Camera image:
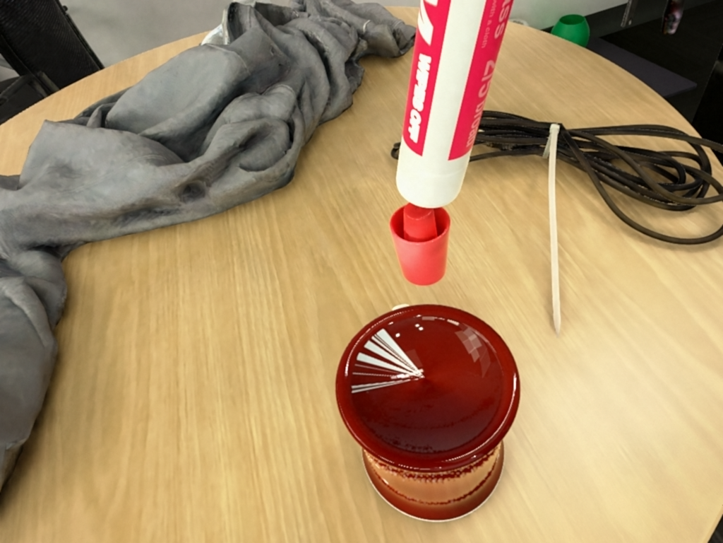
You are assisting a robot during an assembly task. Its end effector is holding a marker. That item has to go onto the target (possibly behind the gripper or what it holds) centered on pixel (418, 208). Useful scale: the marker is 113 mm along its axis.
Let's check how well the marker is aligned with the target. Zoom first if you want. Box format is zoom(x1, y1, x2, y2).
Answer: zoom(350, 80, 530, 260)
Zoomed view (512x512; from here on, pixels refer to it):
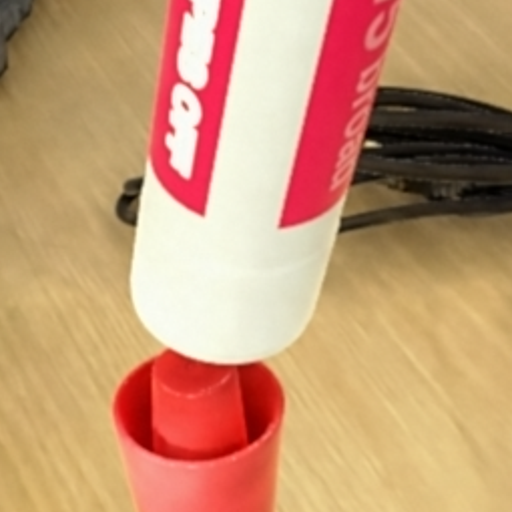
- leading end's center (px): (221, 297)
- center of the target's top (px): (194, 364)
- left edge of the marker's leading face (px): (129, 293)
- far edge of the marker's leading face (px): (218, 232)
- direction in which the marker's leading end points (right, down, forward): [-0.03, 0.55, 0.84]
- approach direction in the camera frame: [0.14, 0.64, 0.76]
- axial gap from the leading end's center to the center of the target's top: 10.1 mm
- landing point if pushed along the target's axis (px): (224, 371)
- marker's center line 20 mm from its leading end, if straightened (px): (212, 120)

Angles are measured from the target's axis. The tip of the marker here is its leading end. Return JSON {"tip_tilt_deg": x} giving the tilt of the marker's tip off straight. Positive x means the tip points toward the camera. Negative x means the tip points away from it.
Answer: {"tip_tilt_deg": -6.4}

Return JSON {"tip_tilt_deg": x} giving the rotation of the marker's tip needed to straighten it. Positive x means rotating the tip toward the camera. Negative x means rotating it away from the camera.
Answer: {"tip_tilt_deg": 6.4}

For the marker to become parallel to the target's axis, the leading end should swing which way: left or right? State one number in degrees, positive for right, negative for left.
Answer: 10.3

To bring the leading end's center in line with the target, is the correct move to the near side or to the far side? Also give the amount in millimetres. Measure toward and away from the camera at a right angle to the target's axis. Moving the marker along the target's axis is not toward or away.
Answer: 1.4 mm to the far side
